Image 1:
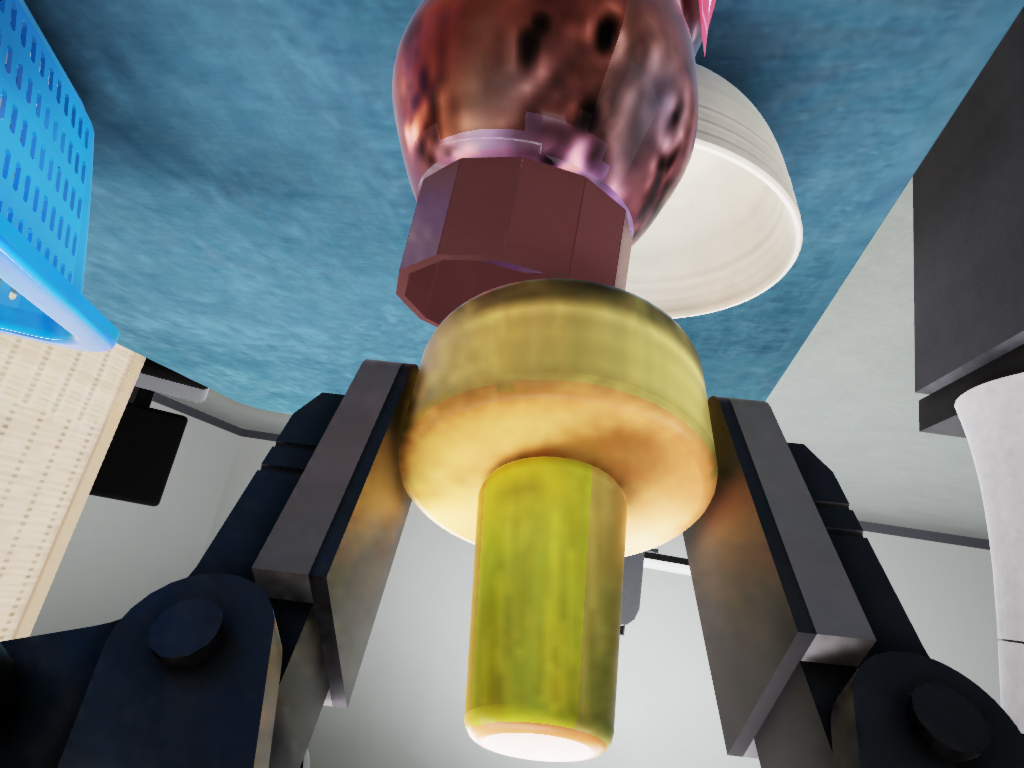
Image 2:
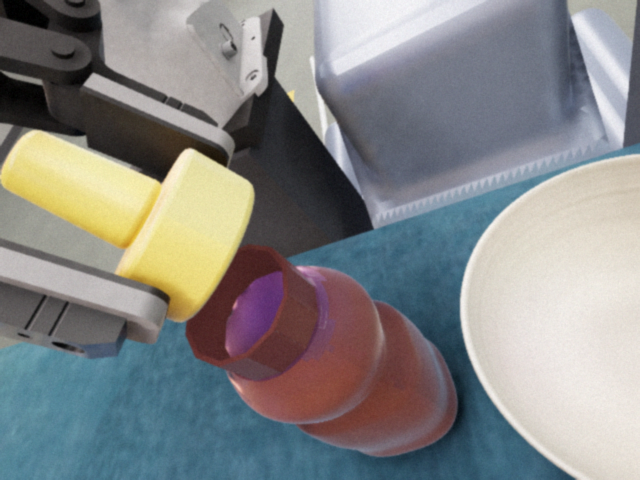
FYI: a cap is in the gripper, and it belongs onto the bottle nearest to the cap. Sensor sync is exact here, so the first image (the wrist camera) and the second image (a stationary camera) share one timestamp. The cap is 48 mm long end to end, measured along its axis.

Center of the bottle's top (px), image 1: (506, 312)
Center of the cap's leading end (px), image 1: (559, 382)
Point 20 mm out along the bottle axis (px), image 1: (481, 436)
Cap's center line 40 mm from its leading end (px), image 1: (542, 661)
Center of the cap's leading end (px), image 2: (216, 251)
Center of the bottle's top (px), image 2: (234, 300)
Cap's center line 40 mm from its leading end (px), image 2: (56, 175)
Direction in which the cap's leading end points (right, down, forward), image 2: [0.80, 0.44, 0.41]
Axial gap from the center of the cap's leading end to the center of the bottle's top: 10.2 mm
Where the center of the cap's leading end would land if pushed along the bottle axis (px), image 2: (240, 268)
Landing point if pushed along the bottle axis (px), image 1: (569, 320)

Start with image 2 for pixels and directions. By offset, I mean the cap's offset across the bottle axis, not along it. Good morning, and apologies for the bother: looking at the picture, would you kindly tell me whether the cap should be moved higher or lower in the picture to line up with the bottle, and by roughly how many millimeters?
Lower, by 8.4 mm

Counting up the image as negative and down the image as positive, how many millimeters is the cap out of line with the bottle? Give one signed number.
-8.4 mm

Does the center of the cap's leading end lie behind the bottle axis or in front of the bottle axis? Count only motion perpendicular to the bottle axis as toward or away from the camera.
Behind

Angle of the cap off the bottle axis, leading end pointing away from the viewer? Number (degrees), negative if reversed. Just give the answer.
-24

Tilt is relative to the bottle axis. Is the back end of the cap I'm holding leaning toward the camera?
No.

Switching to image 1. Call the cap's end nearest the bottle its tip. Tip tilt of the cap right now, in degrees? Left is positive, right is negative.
+3°

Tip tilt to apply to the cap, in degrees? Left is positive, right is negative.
-3°
